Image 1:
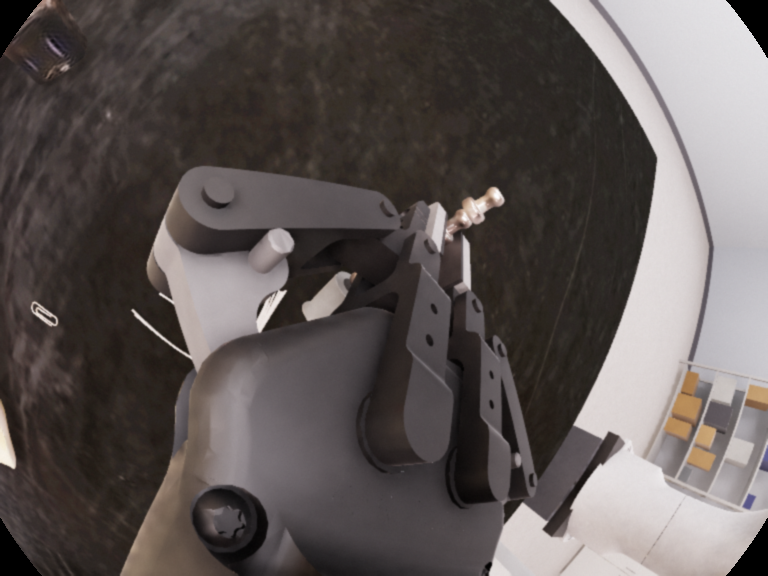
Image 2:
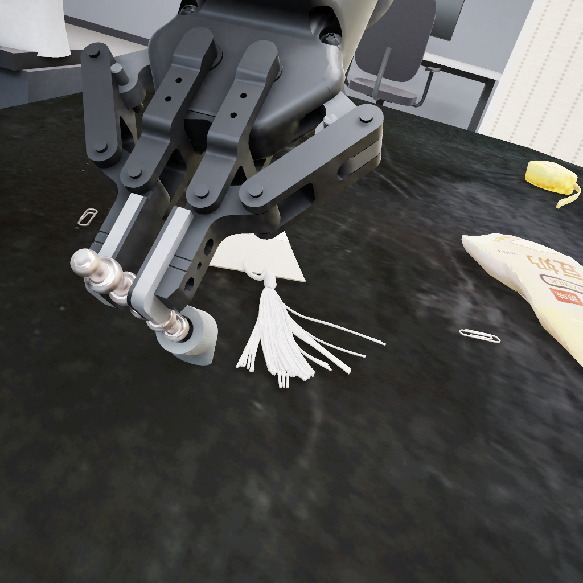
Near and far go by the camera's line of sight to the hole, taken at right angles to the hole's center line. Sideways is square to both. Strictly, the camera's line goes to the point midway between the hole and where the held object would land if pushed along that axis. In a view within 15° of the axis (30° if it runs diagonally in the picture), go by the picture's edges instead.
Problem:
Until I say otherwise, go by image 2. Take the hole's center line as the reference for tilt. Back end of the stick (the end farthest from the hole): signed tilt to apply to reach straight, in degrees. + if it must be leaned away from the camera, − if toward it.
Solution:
-5.6°

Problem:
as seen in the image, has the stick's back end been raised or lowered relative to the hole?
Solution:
it's been raised.

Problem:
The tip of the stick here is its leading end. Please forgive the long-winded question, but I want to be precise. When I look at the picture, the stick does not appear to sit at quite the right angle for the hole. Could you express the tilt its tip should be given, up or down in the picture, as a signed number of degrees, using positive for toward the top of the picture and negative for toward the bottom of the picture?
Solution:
+9.6°
